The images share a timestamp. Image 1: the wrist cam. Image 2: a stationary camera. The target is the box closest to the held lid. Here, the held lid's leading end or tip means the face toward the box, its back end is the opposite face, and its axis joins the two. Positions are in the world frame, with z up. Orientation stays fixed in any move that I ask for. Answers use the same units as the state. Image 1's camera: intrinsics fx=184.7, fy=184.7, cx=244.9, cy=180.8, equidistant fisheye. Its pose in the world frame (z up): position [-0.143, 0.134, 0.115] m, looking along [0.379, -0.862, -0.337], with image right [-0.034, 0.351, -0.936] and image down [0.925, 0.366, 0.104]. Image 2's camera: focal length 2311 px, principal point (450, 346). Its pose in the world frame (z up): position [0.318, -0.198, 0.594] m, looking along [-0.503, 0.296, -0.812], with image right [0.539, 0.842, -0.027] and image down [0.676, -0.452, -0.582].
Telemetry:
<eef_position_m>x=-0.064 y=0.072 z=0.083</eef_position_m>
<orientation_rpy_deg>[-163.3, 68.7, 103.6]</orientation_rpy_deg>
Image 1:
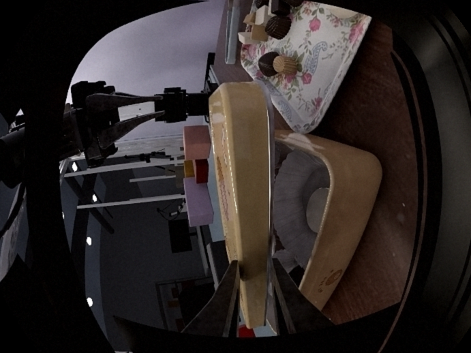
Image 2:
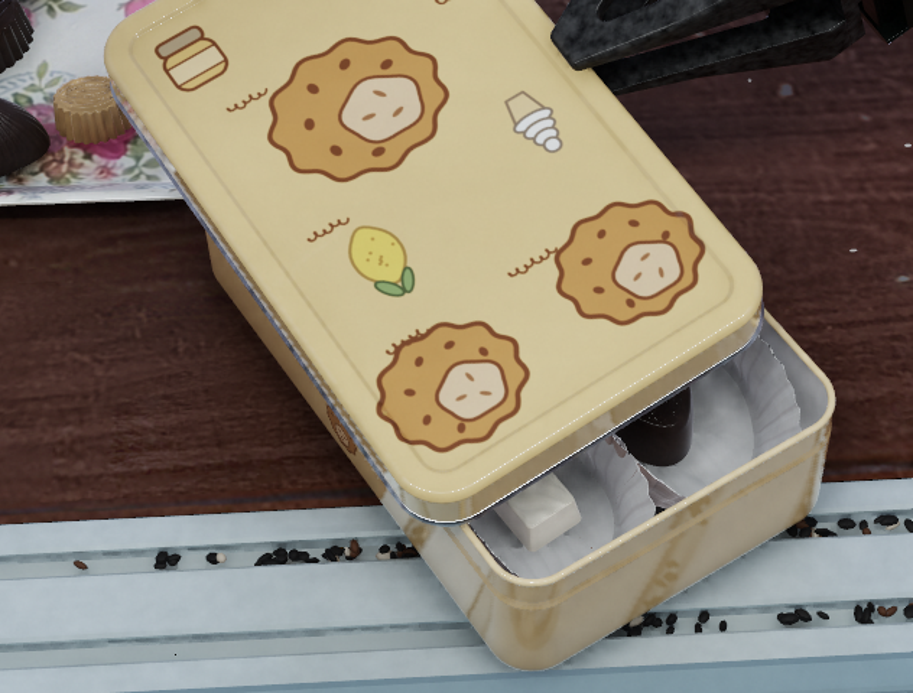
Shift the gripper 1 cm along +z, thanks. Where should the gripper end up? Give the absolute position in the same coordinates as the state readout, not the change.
x=-0.064 y=0.072 z=0.093
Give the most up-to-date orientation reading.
[-163.3, 68.7, 103.6]
